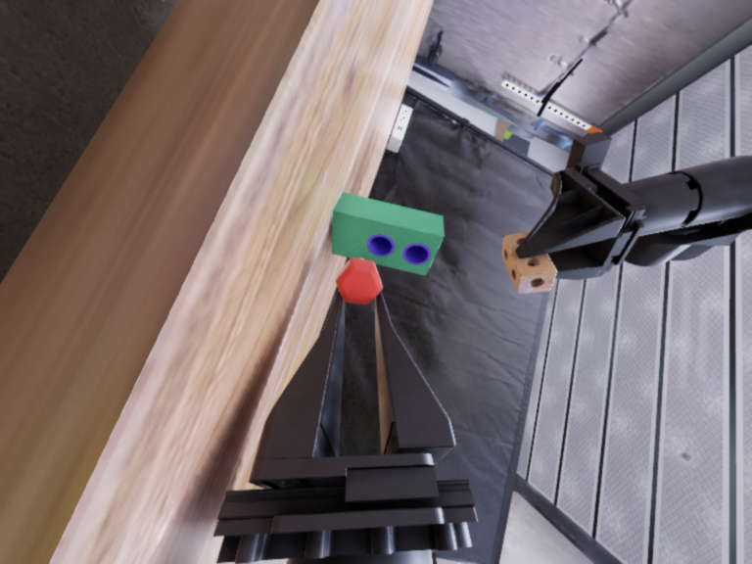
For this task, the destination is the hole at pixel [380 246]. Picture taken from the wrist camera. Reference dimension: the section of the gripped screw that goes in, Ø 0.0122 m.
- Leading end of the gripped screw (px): (358, 265)
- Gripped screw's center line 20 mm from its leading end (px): (359, 276)
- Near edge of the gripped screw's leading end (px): (360, 257)
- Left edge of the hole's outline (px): (369, 243)
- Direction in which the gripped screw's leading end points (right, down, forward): [-0.08, -0.39, 0.92]
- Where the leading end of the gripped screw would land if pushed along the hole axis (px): (365, 245)
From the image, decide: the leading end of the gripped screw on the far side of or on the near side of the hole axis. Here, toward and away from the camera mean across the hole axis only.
Far side
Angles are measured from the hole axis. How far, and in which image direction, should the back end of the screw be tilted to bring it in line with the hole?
7° to the left
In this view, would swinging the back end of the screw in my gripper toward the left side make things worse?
No
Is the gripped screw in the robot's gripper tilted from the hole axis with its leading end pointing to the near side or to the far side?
Far side
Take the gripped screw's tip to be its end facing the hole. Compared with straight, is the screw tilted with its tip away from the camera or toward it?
It's tilted with its tip away from the camera.
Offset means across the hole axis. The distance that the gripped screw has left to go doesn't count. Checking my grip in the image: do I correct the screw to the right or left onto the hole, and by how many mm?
Right, 11.1 mm
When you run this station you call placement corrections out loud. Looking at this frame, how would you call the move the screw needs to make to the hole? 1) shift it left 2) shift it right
2
